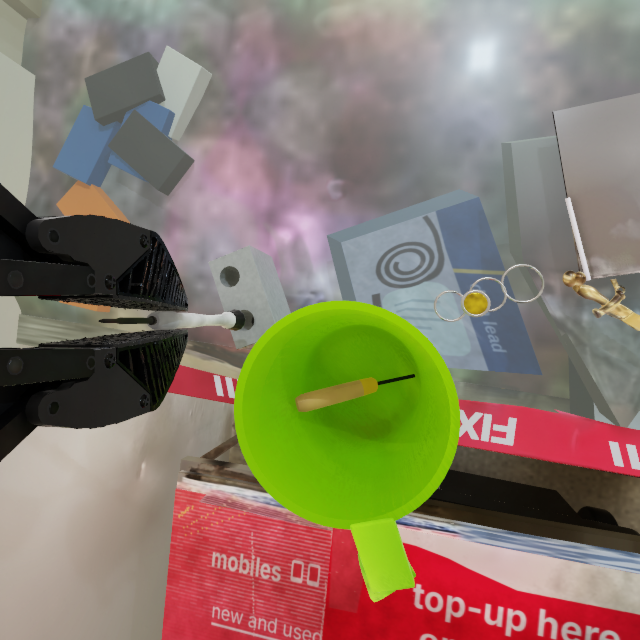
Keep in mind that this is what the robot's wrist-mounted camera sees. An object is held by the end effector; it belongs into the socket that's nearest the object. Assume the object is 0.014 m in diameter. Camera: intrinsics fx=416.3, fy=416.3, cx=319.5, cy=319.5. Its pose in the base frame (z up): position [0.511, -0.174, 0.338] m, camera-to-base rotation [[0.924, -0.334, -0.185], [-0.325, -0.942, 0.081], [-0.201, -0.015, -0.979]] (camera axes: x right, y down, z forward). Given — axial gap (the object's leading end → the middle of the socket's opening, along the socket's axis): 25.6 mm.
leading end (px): [235, 320]
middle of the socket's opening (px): [244, 320]
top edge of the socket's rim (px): [244, 309]
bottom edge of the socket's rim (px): [243, 331]
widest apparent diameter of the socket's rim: 22 px
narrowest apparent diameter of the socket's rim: 20 px
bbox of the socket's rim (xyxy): [233, 309, 254, 331]
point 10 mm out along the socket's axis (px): [238, 320]
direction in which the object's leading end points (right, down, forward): [0.18, 0.00, 0.98]
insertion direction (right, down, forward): [0.20, 0.01, 0.98]
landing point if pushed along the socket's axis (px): [249, 320]

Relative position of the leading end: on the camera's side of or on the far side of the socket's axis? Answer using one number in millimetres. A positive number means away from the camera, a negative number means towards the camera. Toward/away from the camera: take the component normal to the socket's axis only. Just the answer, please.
-4

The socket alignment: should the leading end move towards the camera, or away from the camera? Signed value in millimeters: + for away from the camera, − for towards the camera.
+4

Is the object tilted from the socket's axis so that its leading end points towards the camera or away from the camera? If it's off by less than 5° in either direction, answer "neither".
neither

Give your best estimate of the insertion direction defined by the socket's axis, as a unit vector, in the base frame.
[0.00, 0.00, -1.00]

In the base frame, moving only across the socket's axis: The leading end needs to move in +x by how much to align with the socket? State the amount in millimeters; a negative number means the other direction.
-4

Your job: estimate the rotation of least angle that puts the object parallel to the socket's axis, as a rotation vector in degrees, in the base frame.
[-1, -1, 0]
